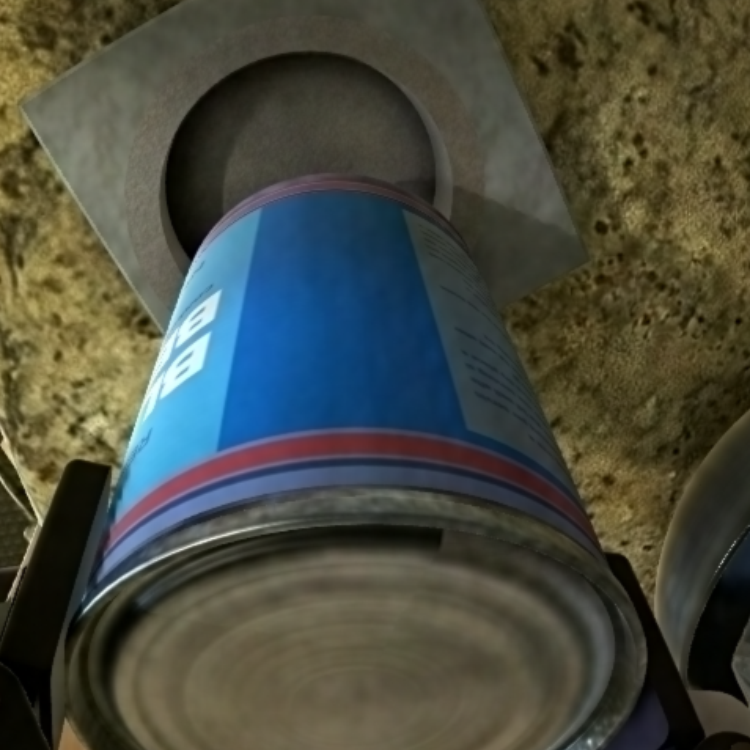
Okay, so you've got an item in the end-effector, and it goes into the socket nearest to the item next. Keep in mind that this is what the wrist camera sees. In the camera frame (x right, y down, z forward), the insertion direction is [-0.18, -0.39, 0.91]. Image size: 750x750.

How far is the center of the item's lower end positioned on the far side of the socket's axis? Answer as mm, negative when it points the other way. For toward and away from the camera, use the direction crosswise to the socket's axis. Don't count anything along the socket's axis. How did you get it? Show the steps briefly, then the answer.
Leading end at [333, 314], socket at [308, 200]
Gap along the axis ≈ 15.2 mm
Pushed straight in, it lands at [326, 292]
Its miss has a component of 93.1 px away from the camera
Scale that way ≈ 3.74 px/mm
Offset = 93.1 / 3.74 = 24.9 mm
=> +24.9
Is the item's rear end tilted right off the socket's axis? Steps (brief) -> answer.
Leading end at [333, 314]
50 mm back along its center line: [339, 436]
If it were straight, that would be at [367, 413]
The difference has a component of 34.7 px left
At about 5.4 px/mm, that's 34.7 / 5.4 = 6.4 mm
Its rear end leans asin(6.4 / 50) = 7° that way, so its leading end points right
=> No
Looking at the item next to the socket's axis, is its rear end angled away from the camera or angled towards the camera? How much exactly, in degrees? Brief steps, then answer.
If it were straight, the item would be seen about 23° from end-on
It's seen about 27° from end-on
Its rear end leans 27 - 23 = 4° away from the camera, so its leading end points towards the camera
=> 4 degrees away
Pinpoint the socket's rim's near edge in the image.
[258, 60]
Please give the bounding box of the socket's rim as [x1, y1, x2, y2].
[159, 51, 452, 337]
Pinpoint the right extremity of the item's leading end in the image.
[475, 271]
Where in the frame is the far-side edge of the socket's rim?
[354, 327]
